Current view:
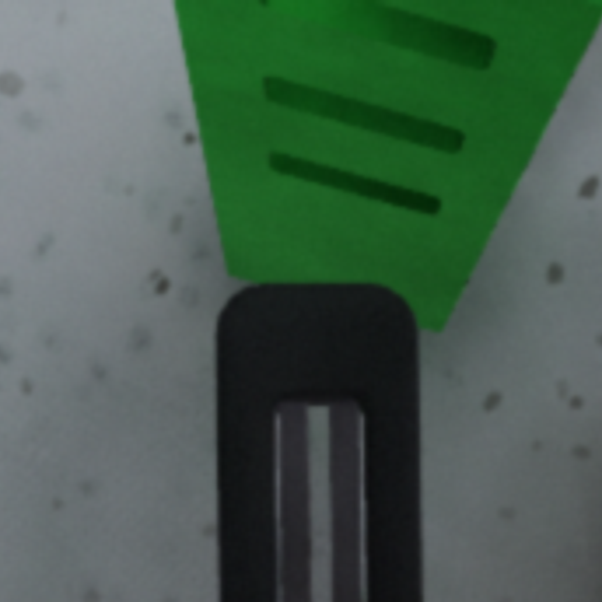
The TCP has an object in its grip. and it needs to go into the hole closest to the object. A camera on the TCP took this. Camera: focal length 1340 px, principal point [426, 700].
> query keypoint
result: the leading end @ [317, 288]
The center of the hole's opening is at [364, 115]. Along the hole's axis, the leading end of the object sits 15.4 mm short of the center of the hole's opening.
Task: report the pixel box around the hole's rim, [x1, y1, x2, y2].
[263, 72, 466, 155]

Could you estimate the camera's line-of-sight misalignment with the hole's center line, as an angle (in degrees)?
70

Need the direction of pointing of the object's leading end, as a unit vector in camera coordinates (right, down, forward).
[-0.02, -1.00, 0.00]

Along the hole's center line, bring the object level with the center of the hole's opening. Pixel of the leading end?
[362, 97]

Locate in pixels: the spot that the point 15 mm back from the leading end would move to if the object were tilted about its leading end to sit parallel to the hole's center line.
[273, 472]

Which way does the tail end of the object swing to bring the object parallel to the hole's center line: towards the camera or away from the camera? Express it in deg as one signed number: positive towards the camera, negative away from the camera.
-4

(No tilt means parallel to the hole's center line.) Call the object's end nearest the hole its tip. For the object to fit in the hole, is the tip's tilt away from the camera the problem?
Yes

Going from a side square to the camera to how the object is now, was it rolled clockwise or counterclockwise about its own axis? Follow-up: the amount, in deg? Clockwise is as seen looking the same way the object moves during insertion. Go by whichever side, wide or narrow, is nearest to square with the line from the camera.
2 degrees counterclockwise

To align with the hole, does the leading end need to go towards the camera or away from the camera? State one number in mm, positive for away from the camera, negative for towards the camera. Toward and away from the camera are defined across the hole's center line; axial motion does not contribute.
4

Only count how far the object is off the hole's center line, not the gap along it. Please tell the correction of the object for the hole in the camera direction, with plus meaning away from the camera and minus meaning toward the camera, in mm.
+4 mm

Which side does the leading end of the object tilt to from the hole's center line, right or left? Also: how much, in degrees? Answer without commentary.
14 degrees left

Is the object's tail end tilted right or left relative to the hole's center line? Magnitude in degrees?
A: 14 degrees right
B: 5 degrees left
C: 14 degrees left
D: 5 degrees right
A

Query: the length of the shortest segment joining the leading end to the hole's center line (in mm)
4
